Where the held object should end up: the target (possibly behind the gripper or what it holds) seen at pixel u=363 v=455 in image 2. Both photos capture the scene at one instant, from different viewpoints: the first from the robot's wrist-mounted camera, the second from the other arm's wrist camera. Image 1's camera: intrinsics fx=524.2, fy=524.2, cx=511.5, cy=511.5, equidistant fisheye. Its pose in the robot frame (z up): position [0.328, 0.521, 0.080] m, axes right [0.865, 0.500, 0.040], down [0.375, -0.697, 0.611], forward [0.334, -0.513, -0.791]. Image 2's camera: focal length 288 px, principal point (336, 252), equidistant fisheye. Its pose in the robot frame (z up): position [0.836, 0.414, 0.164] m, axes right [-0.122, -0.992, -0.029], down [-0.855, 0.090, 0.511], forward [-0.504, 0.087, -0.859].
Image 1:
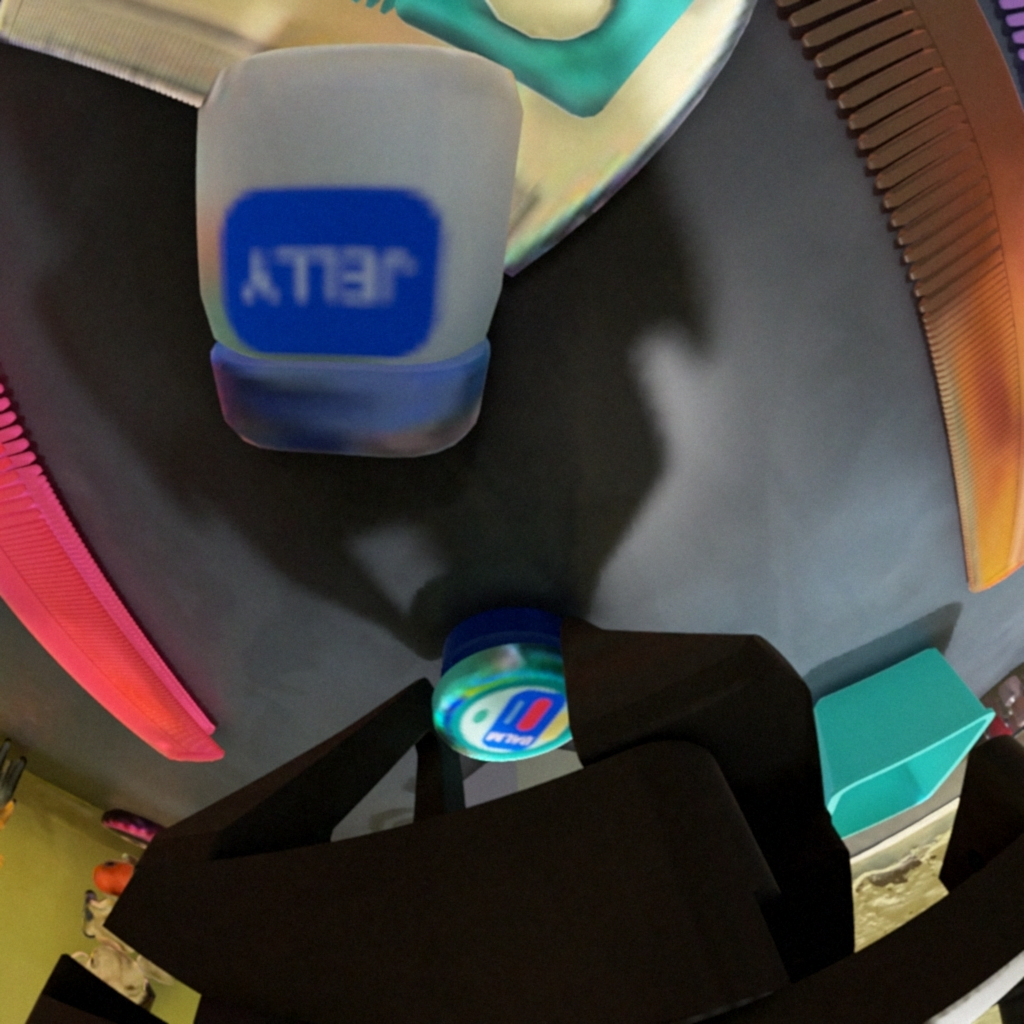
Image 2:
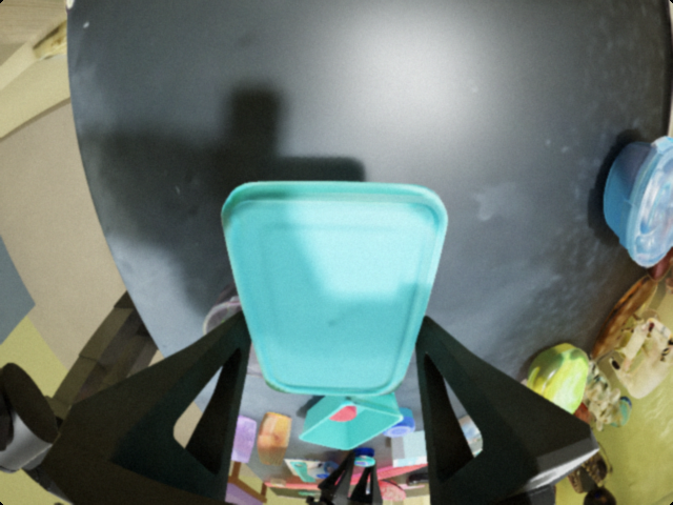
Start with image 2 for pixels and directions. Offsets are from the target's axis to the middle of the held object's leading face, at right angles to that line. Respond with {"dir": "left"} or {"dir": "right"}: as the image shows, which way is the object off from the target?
{"dir": "left"}
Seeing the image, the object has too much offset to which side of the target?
The left
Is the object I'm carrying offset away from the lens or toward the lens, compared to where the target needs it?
It's offset away from the lens.
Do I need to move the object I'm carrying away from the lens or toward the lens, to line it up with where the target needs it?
I need to move it toward the lens.
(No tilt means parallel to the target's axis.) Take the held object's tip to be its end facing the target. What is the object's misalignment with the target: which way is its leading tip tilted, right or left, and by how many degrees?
Right, 8 degrees
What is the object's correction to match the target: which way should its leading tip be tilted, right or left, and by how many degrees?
Left, 8 degrees
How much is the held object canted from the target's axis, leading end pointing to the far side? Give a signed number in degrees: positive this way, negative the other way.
3
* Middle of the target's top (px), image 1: (513, 676)
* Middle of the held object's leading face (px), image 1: (512, 698)
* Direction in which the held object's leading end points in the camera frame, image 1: [-0.15, -0.52, 0.84]
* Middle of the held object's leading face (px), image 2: (363, 459)
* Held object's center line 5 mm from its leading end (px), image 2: (362, 462)
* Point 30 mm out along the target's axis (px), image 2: (364, 472)
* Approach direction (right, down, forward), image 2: [0.03, -0.51, 0.86]
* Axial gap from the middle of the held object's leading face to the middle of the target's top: 7.1 mm
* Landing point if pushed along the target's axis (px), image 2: (363, 455)
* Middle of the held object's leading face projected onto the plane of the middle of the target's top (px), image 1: (511, 673)
